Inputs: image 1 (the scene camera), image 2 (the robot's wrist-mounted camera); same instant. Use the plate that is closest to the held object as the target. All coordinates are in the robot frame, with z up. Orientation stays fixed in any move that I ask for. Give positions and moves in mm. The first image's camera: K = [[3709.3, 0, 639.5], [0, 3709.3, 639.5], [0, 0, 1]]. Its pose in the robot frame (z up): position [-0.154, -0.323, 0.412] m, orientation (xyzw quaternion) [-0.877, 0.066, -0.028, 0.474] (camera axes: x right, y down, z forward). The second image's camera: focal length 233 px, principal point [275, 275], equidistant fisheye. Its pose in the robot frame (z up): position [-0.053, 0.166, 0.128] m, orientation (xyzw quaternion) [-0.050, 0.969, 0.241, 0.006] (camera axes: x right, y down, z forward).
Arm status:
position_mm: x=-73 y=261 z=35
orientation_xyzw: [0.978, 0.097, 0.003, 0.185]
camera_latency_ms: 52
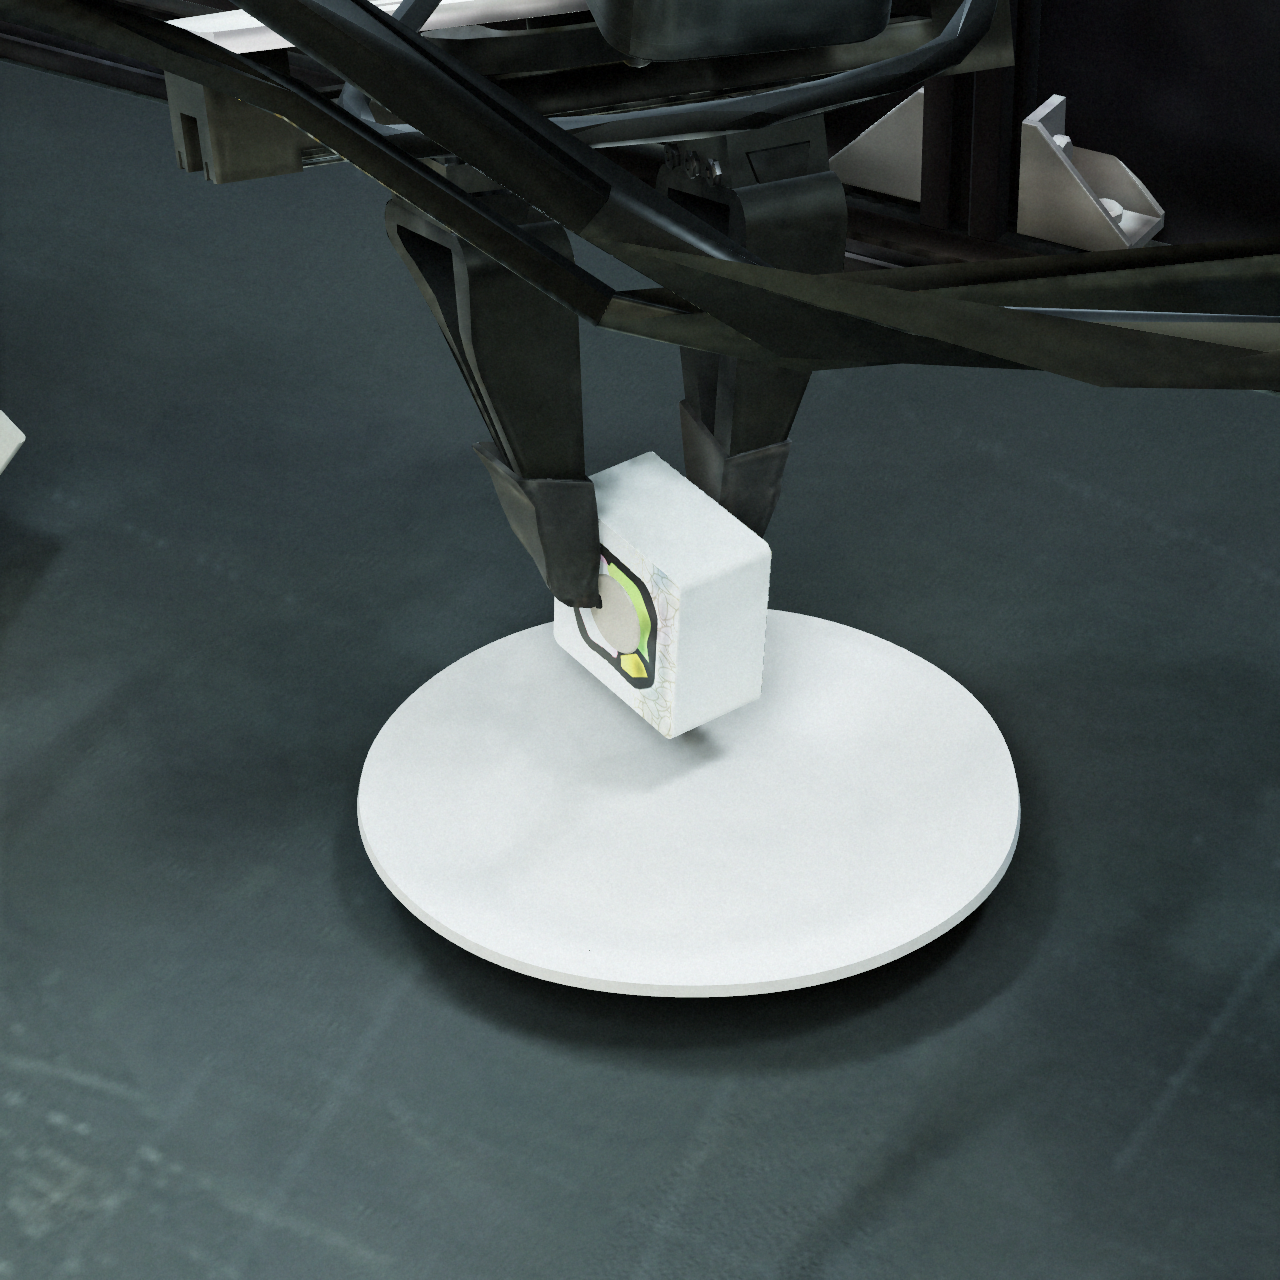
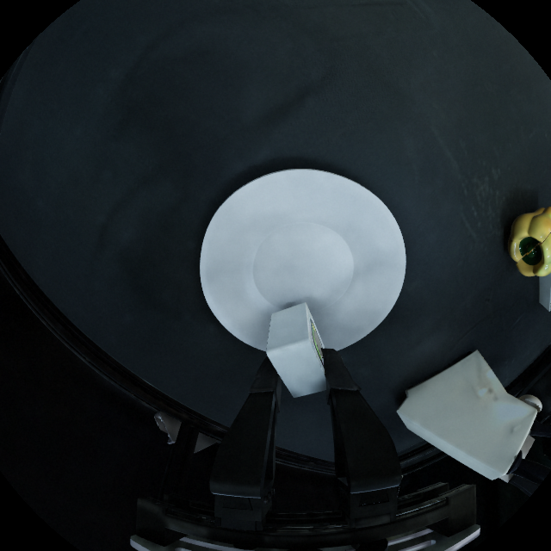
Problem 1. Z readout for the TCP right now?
35
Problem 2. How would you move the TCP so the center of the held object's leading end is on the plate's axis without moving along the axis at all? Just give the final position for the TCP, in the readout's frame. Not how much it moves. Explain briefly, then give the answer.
Now at x=-73 y=261 z=35
Move by x=2 y=-33 z=0
x: -73 + 2 = -71
y: 261 - 33 = 228
z: 35 + 0 = 35
Final answer: x=-71 y=228 z=35
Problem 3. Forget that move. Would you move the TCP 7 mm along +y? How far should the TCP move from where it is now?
x=0 y=7 z=0
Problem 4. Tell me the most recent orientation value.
[0.978, 0.097, 0.003, 0.185]
